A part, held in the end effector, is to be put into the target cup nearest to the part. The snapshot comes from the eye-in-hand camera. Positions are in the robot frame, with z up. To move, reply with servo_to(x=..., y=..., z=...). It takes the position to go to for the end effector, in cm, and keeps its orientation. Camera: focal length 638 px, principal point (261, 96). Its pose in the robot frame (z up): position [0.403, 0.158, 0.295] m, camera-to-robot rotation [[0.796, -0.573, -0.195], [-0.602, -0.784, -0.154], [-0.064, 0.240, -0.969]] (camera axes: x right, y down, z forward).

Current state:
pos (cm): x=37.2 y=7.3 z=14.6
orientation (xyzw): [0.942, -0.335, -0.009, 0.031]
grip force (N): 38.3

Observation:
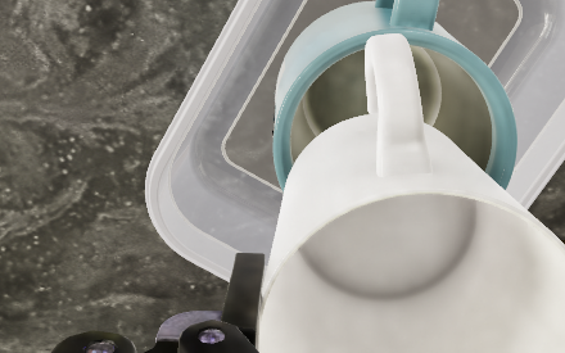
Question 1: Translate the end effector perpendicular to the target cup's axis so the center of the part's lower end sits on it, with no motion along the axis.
servo_to(x=38.7, y=8.5, z=14.6)
